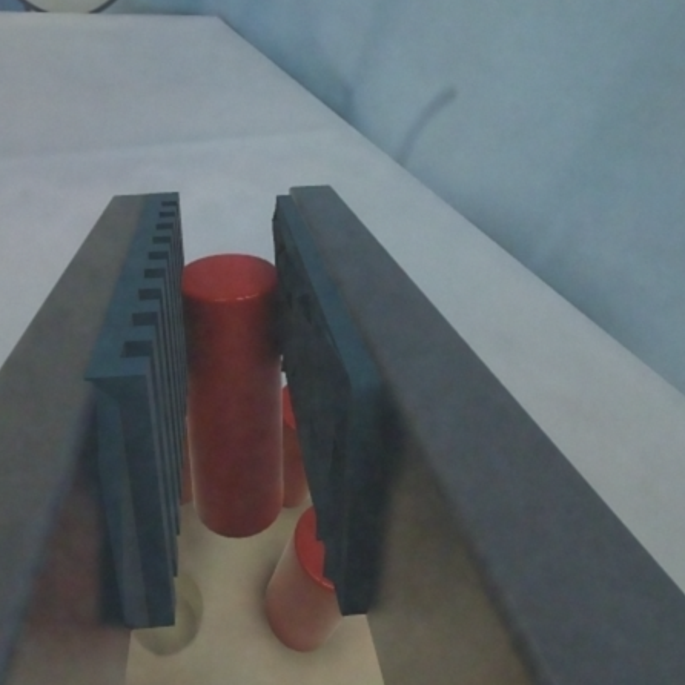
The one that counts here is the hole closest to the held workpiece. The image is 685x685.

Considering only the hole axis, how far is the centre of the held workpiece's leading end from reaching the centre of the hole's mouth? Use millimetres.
36.2 mm
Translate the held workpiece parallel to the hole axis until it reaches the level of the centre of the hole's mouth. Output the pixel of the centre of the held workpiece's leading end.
[211, 588]
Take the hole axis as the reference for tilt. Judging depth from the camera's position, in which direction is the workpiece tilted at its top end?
Away from the camera's position
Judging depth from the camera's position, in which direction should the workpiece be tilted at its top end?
Toward the camera's position
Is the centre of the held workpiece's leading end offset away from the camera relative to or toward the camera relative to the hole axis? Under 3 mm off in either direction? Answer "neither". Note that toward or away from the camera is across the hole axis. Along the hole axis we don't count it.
away
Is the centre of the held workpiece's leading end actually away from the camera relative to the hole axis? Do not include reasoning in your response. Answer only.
yes
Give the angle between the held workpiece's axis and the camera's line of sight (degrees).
42°
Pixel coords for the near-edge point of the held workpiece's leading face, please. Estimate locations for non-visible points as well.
[227, 540]
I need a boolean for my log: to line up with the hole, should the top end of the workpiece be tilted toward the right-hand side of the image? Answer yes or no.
yes
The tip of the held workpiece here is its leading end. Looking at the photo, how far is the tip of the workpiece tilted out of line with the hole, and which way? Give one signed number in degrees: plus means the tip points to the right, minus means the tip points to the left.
14°
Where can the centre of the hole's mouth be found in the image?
[167, 608]
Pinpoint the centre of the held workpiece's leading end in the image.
[238, 499]
